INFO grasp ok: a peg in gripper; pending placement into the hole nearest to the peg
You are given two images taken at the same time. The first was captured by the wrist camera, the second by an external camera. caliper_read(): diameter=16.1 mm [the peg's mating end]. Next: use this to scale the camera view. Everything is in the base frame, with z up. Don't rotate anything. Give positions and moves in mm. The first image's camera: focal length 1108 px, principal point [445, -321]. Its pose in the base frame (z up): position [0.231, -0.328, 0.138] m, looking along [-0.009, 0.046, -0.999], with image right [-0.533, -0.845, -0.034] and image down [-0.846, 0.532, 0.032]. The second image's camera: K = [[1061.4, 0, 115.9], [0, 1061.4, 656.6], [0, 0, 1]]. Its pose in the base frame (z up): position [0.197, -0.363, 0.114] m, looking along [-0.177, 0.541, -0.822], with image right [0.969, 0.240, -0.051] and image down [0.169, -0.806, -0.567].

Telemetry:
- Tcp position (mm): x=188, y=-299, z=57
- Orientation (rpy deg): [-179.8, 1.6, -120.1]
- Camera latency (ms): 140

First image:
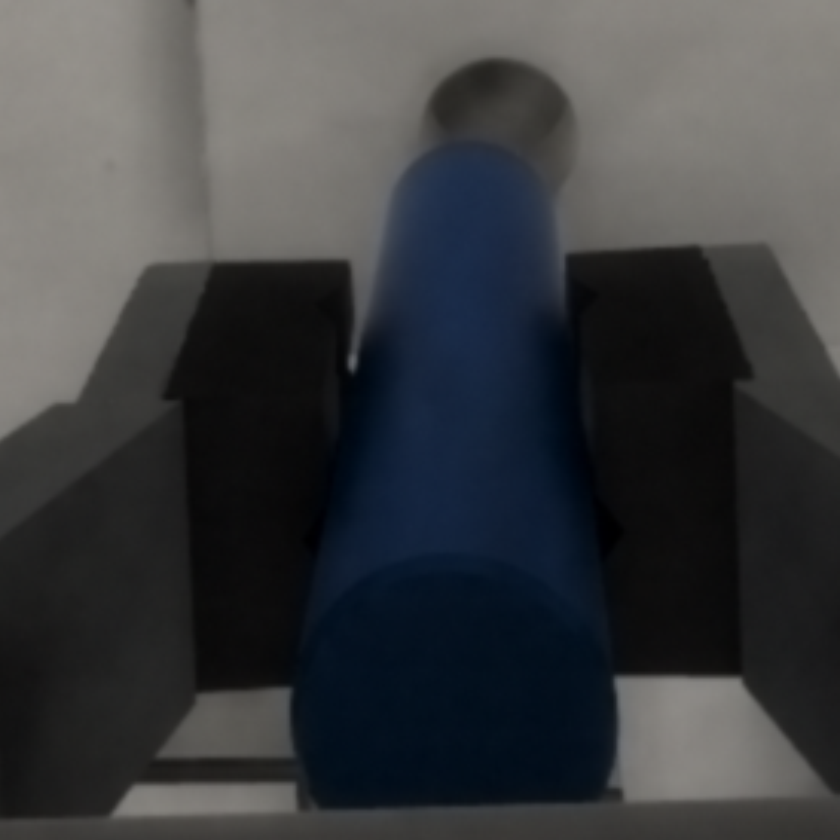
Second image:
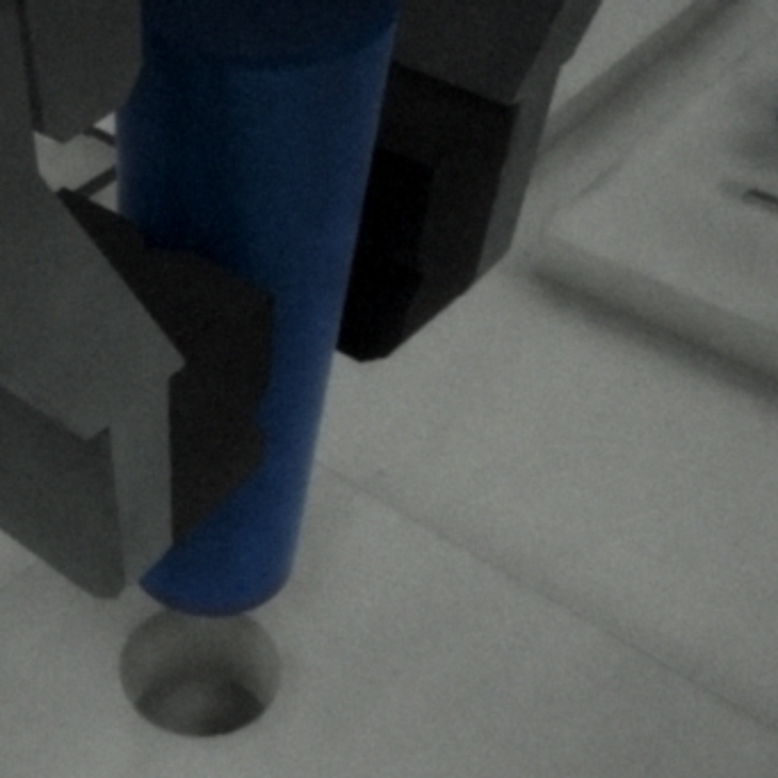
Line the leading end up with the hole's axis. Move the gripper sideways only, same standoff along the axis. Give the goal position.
x=188, y=-302, z=57
